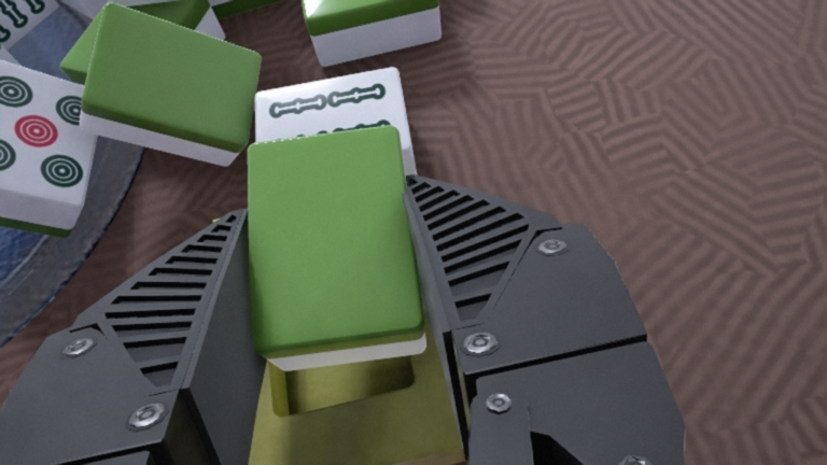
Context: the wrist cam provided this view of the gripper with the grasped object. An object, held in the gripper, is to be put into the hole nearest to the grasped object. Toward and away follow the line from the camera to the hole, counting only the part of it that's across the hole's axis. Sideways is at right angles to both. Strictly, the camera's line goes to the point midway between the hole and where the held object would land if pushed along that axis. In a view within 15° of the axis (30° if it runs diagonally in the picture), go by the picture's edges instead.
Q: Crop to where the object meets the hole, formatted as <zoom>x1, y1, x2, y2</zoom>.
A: <zoom>170, 45, 590, 465</zoom>
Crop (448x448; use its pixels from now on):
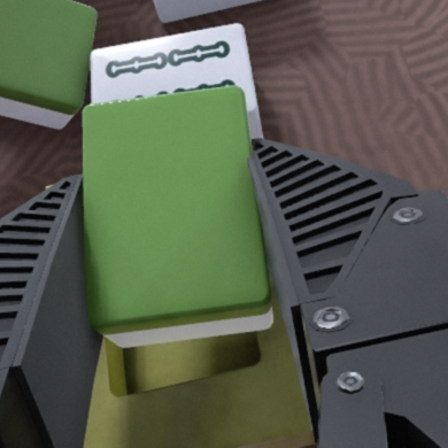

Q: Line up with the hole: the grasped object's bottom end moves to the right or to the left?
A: left

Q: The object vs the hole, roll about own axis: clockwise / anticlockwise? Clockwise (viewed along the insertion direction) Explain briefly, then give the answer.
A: Across its lower end, its midline runs from (113, 246) to (261, 227)
Matched to the hole, that would run from (114, 252) to (260, 220)
So it's rolled about 5° clockwise
Answer: clockwise

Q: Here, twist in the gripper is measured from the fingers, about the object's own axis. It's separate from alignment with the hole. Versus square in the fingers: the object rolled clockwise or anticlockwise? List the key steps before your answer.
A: Across its lower end, its midline runs from (113, 246) to (261, 227)
Square in the fingers, that would run from (114, 252) to (260, 221)
So it's rolled about 5° clockwise
Answer: clockwise

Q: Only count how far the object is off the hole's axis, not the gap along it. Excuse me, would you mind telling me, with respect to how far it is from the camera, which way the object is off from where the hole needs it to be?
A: Too far from the camera

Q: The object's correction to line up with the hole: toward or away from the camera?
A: Toward

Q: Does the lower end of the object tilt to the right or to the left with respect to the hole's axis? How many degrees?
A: left, 1°

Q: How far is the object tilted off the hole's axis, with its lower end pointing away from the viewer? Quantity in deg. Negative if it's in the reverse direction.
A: 6

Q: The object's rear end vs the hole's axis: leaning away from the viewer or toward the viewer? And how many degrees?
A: toward, 6°

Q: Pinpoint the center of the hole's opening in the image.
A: (171, 282)

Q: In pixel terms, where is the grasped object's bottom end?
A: (187, 236)

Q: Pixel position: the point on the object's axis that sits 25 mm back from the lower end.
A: (169, 195)

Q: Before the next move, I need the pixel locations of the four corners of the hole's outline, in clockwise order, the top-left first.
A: (92, 211), (224, 181), (262, 363), (110, 399)

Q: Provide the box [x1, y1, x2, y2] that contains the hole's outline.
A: [92, 181, 262, 399]

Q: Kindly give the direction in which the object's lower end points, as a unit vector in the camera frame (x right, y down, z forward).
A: [0.04, 0.39, 0.92]

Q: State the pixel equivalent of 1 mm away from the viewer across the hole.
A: 3.6

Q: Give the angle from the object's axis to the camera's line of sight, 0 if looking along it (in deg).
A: 21°

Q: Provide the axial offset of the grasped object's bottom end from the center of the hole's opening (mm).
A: 12.9 mm

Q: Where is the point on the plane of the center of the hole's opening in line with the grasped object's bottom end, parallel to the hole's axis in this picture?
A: (197, 256)

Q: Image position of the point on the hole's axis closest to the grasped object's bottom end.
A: (159, 263)
